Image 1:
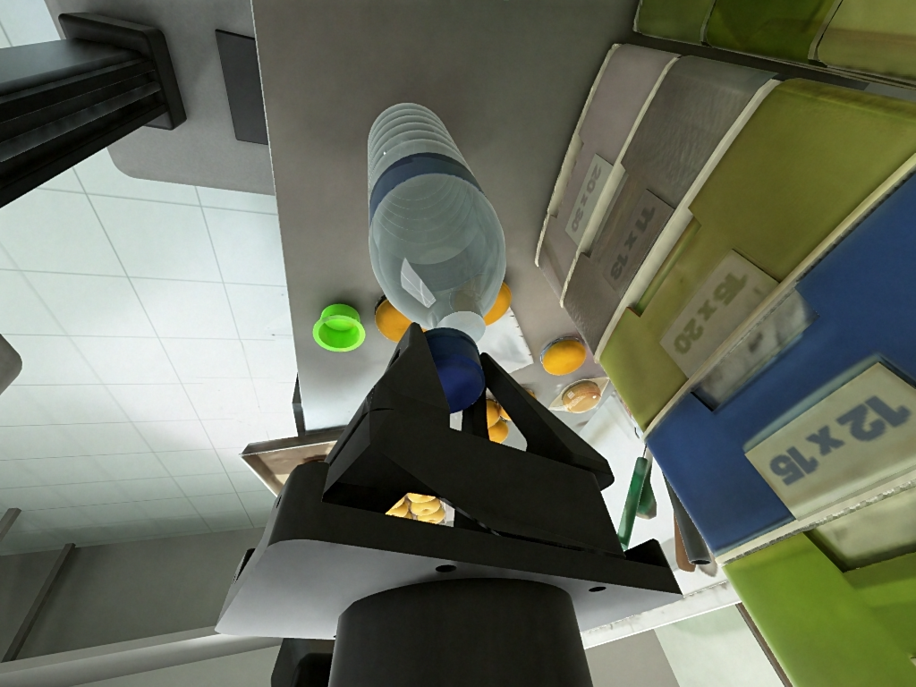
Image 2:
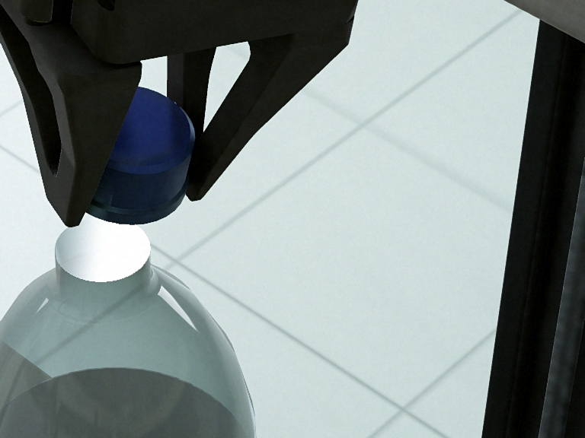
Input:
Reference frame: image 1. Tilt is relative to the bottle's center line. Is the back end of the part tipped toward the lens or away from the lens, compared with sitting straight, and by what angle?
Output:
Toward the lens, 11°
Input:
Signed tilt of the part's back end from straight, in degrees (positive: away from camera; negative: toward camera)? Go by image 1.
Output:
-11°
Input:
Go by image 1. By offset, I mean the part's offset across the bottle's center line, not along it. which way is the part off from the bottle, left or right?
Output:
left
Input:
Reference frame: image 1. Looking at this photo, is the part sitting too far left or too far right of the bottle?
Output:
It's sitting too far left.
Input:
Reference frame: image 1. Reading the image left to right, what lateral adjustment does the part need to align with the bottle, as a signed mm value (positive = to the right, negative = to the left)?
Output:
+12.0 mm
